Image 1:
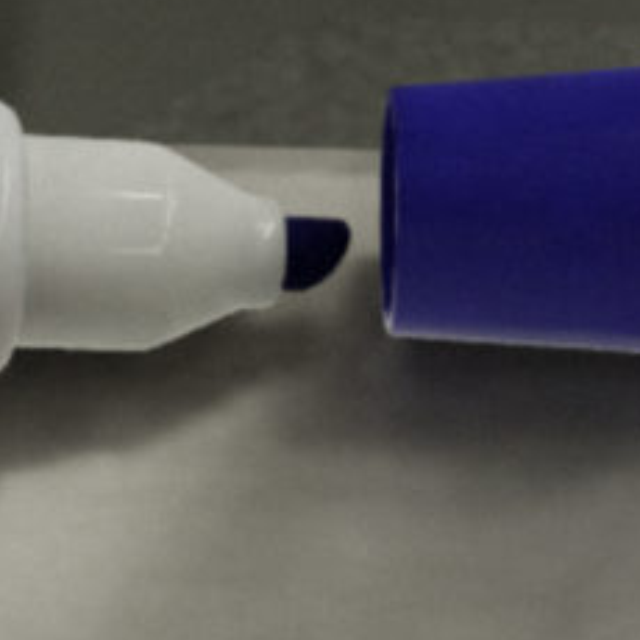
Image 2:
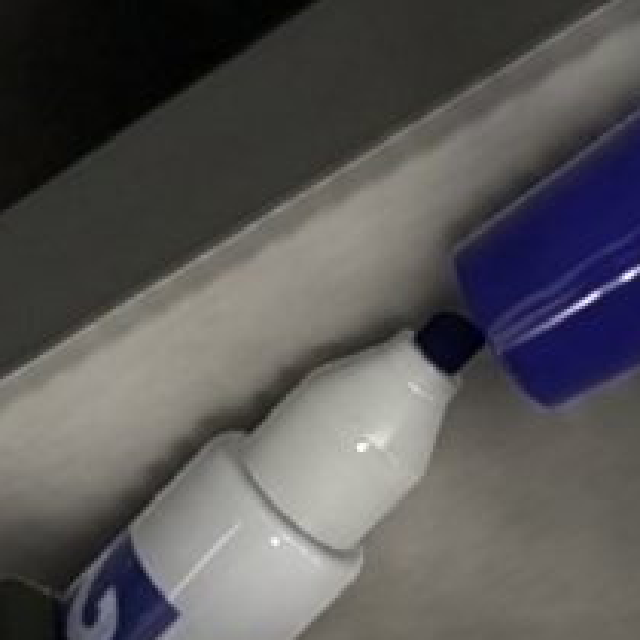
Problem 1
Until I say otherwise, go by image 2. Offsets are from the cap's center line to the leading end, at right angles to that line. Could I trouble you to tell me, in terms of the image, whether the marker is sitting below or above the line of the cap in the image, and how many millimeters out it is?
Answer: Above, 1.8 mm

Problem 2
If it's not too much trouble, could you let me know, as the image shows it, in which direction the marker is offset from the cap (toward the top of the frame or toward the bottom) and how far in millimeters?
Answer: Toward the top of the frame, 1.8 mm

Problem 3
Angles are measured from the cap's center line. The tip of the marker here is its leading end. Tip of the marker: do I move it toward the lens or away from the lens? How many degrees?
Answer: Toward the lens, 5°

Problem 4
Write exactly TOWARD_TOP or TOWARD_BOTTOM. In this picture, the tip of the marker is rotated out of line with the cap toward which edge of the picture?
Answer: TOWARD_TOP

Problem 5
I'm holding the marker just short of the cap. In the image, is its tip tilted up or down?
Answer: Up

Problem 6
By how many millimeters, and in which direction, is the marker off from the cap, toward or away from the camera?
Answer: 2.2 mm away from the camera
